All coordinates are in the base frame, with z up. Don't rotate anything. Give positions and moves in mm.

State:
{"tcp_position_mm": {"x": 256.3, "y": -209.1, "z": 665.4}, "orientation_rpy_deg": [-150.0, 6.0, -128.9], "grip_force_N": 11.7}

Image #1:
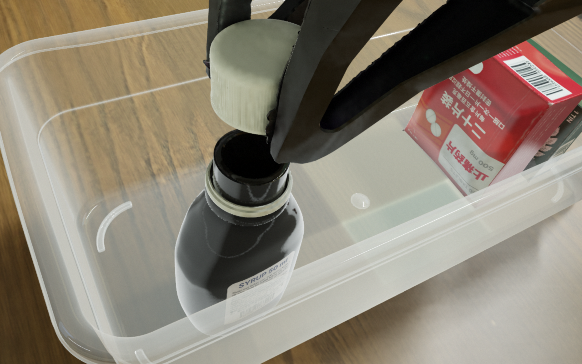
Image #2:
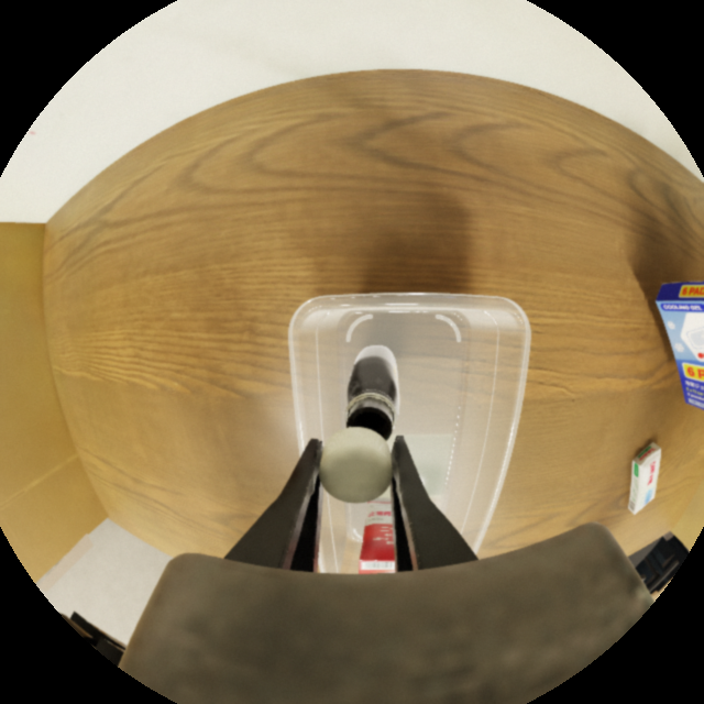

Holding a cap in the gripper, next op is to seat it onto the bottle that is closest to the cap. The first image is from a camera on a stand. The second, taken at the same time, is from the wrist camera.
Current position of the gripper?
{"x": 256.3, "y": -209.1, "z": 665.4}
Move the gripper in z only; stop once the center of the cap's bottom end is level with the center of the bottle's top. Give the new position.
{"x": 256.3, "y": -209.1, "z": 638.7}
